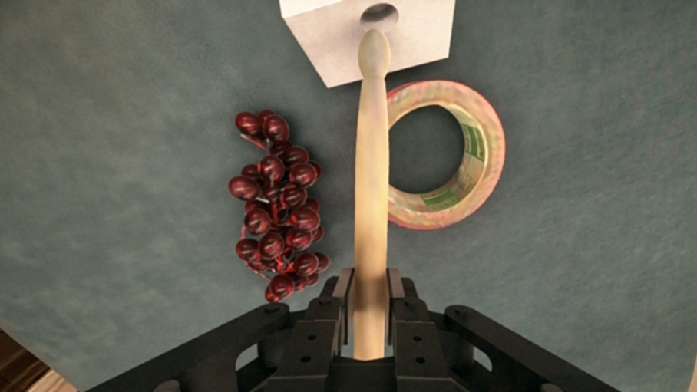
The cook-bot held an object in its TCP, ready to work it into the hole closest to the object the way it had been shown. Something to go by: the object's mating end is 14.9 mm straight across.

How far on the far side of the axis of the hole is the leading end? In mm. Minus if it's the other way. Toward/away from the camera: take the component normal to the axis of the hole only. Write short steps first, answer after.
Leading end at [374, 29], hole at [379, 19]
Gap along the axis ≈ 4.6 mm
Pushed straight in, it lands at [372, 20]
Its miss has a component of 1.3 px nearer to the camera
Scale that way ≈ 1.68 px/mm
Offset = 1.3 / 1.68 = 0.8 mm
Answer: -0.8
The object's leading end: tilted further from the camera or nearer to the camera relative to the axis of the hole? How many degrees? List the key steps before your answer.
If it were straight, the object would be seen about 52° from end-on
It's seen about 66° from end-on
Its back end leans 66 - 52 = 14° further from the camera, so its leading end points nearer to the camera
Answer: nearer, 14°
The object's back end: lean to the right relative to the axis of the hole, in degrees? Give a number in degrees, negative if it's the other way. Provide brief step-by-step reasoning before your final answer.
Leading end at [374, 29]
50 mm back along its center line: [372, 142]
If it were straight, that would be at [394, 134]
The difference has a component of 24.0 px to the left
At about 2.18 px/mm, that's 24.0 / 2.18 = 11.0 mm
Its back end leans asin(11.0 / 50) = 13° that way, so its leading end points to the right
Answer: -13
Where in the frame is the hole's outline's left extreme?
[360, 24]
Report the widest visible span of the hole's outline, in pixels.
40 px
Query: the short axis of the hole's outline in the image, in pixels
30 px
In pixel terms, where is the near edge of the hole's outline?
[376, 3]
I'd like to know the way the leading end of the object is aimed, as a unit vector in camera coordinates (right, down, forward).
[0.02, -0.99, -0.17]
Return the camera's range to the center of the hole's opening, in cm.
16.2 cm
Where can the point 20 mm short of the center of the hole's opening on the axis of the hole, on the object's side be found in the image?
[387, 60]
